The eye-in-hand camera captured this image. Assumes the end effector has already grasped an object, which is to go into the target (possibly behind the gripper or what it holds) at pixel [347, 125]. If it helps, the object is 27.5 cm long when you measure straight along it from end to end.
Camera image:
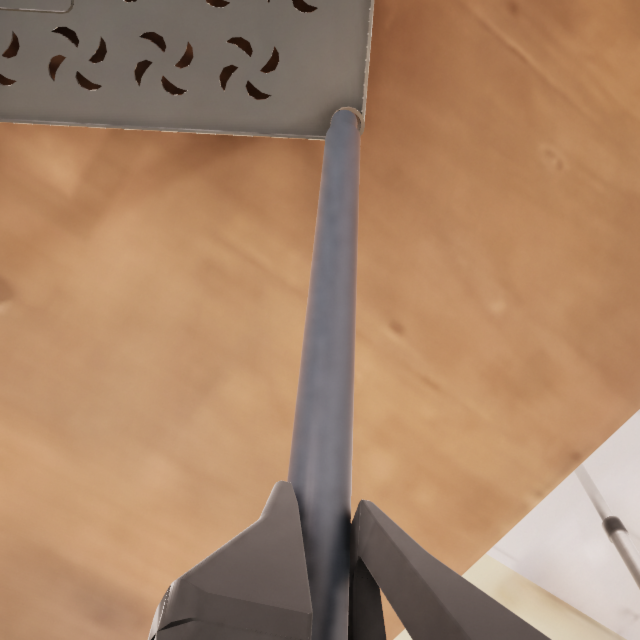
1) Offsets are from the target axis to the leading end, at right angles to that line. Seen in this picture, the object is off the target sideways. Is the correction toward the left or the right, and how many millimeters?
Toward the right, 2.0 mm

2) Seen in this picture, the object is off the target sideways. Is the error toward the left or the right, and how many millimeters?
Toward the left, 2.0 mm

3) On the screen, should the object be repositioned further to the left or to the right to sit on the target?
It should be repositioned further to the right.

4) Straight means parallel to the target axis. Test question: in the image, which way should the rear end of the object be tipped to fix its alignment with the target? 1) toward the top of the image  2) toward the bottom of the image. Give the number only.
1

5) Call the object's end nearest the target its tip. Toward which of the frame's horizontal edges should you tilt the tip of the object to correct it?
Toward the bottom edge

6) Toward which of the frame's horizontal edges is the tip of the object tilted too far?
Toward the top edge

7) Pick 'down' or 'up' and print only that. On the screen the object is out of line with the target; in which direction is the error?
up

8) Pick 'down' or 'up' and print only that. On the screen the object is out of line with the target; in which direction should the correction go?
down

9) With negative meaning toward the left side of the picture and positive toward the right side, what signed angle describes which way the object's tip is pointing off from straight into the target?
+4°

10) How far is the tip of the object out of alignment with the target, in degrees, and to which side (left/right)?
4 degrees, right

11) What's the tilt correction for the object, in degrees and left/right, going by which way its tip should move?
4° left
